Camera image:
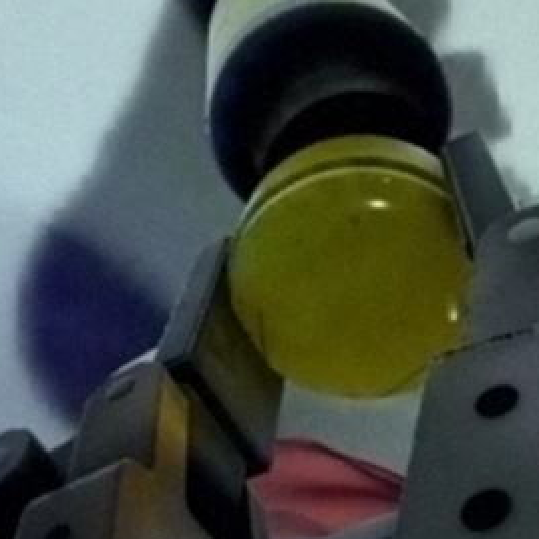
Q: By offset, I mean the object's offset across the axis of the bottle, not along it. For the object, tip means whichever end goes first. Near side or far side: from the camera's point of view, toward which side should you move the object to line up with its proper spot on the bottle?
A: Near side
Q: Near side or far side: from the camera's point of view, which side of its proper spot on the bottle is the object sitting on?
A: Far side
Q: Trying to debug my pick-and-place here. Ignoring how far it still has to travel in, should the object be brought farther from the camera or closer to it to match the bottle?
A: Closer
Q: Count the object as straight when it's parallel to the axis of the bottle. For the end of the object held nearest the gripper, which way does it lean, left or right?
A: left
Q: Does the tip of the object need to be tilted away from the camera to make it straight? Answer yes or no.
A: no
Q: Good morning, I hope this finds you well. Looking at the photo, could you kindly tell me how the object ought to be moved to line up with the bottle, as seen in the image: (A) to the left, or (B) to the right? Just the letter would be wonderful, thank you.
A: B
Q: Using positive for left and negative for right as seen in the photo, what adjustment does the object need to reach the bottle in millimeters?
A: -3.1 mm
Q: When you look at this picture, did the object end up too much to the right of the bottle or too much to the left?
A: left
